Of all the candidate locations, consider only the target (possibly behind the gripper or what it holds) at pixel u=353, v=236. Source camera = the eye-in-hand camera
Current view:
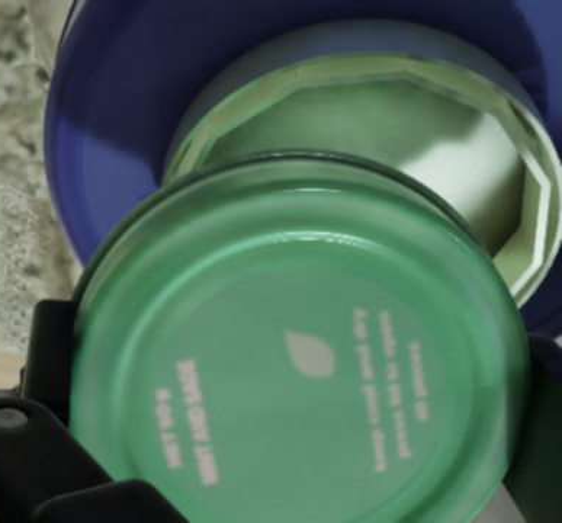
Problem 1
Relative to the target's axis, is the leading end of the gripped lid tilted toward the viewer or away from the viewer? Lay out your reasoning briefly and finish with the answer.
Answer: Leading end at (282, 366)
10 mm back along its center line: (292, 393)
If it were straight, that would be at (283, 410)
The difference has a component of 14.0 px toward the viewer
At about 4.62 px/mm, that's 14.0 / 4.62 = 3.0 mm
Its rear end leans asin(3.0 / 10) = 17° that way, so its leading end points away from the viewer
Answer: Away
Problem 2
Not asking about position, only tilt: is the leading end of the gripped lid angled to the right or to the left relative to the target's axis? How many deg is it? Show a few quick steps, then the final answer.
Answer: Leading end at (282, 366)
10 mm back along its center line: (292, 393)
If it were straight, that would be at (283, 410)
The difference has a component of 10.5 px to the right
At about 6.6 px/mm, that's 10.5 / 6.6 = 1.6 mm
Its rear end leans asin(1.6 / 10) = 9° that way, so its leading end points to the left
Answer: Left, 9°
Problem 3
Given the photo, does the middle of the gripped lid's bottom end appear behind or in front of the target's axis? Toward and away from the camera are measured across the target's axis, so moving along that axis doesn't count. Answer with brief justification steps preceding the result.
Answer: Leading end at (282, 366), target at (353, 236)
Gap along the axis ≈ 20.9 mm
Pushed straight on, it lands at (281, 285)
Its miss has a component of 44.0 px away from the viewer
Scale that way ≈ 4.54 px/mm
Offset = 44.0 / 4.54 = 9.7 mm
Answer: Behind
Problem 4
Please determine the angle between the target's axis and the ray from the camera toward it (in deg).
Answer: 37°
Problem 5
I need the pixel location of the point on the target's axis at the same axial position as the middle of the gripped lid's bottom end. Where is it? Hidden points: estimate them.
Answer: (362, 317)
